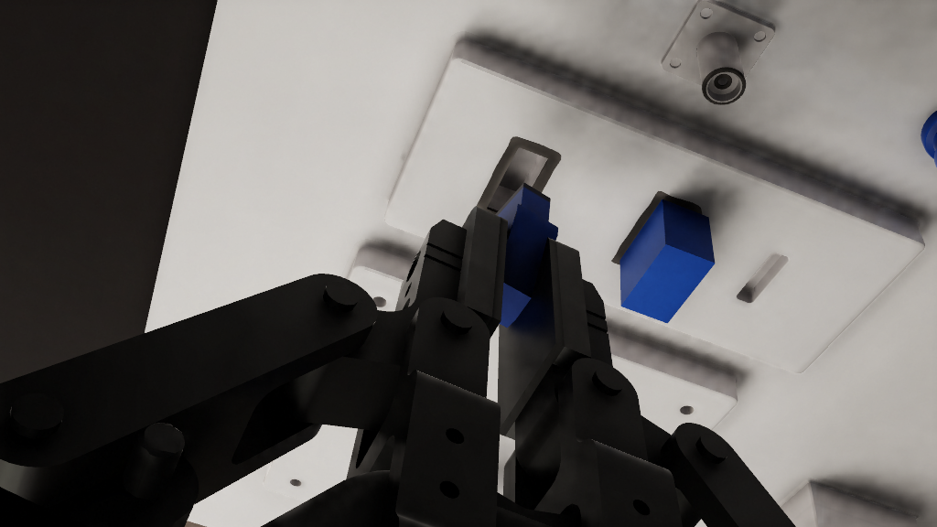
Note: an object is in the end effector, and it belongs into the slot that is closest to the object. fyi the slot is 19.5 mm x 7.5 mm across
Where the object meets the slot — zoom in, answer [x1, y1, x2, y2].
[400, 30, 690, 320]
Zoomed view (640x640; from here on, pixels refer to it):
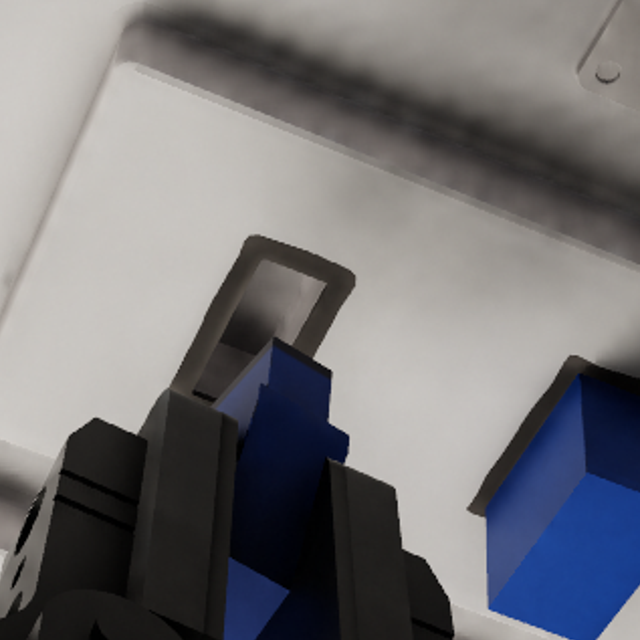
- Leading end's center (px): [248, 413]
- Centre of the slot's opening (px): [257, 340]
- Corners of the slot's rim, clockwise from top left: [261, 256], [330, 283], [254, 418], [189, 394]
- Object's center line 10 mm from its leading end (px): [239, 481]
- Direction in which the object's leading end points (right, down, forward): [0.12, -0.66, 0.74]
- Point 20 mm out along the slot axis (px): [243, 464]
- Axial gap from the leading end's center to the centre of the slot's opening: 18 mm
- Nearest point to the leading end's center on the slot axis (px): [245, 453]
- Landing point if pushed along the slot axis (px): [261, 301]
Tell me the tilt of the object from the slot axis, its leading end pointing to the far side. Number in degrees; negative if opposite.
0
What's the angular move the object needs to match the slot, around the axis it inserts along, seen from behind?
11 degrees counterclockwise
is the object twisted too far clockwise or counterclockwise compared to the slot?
clockwise
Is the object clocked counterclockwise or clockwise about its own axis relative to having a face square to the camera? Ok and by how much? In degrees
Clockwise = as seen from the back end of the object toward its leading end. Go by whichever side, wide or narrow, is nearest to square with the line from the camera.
28 deg clockwise
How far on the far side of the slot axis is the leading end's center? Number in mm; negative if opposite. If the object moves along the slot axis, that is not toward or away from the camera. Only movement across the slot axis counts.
-5
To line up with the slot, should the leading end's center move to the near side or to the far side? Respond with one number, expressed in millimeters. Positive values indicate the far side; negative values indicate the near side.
5
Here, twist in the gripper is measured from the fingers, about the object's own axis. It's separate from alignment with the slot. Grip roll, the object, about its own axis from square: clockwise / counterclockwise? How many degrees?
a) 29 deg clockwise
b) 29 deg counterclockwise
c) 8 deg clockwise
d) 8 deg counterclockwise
c
